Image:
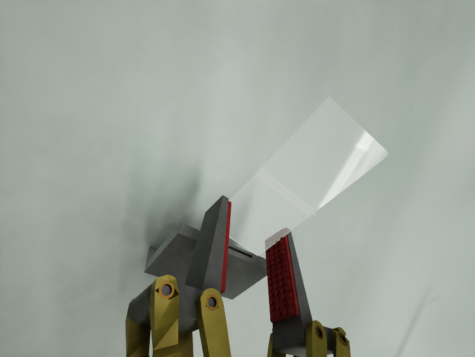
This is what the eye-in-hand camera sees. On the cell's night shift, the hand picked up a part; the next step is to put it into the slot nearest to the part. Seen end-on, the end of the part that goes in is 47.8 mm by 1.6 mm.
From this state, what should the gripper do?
Twist the part 12 degrees anticlockwise, as seen from its tail end. Move the part 0.6 mm toward the bottom of the picture and 1.5 mm nearer to the camera. Then push it straight in.

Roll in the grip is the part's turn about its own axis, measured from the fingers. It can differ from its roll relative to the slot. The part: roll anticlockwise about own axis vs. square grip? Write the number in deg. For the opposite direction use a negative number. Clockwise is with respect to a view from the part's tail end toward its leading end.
-12
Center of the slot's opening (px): [227, 246]
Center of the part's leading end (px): [233, 239]
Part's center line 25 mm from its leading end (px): [255, 220]
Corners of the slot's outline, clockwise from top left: [200, 233], [252, 255], [252, 258], [200, 236]
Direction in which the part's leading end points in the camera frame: [-0.61, 0.66, 0.44]
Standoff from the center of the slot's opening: 7.4 mm
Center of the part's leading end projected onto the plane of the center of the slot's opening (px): [228, 245]
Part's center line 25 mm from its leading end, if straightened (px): [255, 220]
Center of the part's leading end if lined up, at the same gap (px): [233, 241]
